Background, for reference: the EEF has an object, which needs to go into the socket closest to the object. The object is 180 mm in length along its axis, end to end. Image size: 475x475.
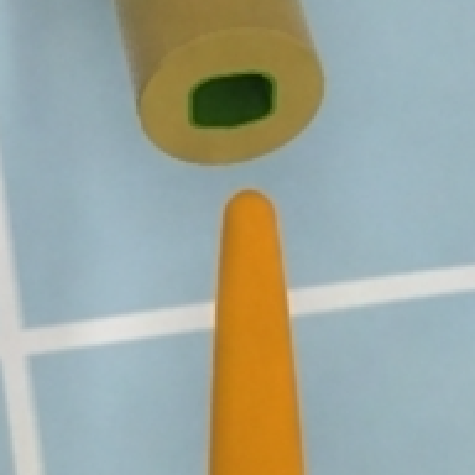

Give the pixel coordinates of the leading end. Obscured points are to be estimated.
(248, 193)
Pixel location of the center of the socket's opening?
(232, 101)
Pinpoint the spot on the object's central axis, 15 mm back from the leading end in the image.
(252, 356)
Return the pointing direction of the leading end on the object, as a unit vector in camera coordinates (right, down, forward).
[0.03, -0.81, 0.58]
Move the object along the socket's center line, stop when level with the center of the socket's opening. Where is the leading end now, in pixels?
(219, 82)
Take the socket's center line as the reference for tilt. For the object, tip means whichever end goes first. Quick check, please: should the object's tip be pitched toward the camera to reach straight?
No
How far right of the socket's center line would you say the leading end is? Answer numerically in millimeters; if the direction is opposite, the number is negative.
-0.6
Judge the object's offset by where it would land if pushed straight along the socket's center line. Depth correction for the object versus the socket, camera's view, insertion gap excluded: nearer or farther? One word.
farther
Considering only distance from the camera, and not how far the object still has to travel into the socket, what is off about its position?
It is too close to the camera
